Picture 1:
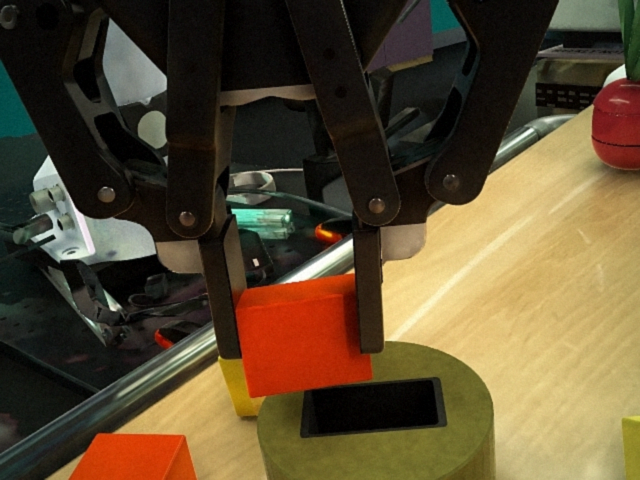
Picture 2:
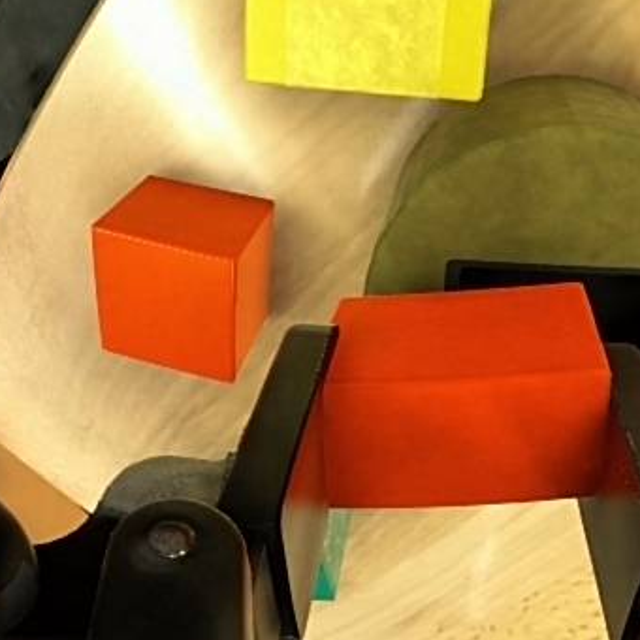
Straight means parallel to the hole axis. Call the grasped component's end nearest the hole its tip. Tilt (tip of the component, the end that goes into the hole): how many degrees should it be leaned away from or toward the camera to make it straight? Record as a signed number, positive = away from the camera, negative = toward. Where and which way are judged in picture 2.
-3°

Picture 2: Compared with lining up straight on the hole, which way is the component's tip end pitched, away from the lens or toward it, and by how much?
Away from the lens, 3°

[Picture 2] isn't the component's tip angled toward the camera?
no

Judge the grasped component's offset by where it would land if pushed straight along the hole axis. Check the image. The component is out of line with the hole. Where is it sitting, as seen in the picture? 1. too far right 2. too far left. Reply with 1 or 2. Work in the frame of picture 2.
2

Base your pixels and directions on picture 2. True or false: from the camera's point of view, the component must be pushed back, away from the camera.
True

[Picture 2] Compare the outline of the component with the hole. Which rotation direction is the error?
Counterclockwise

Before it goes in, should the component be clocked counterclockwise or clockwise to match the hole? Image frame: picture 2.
clockwise

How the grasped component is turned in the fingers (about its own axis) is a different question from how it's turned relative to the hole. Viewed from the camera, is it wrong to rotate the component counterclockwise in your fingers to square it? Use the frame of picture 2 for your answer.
Yes

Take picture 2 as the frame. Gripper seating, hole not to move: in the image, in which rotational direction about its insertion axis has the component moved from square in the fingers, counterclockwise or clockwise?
Counterclockwise

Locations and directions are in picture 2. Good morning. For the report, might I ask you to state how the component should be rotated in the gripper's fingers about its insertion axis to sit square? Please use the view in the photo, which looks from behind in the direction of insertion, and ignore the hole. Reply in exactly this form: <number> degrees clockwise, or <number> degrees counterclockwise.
9 degrees clockwise
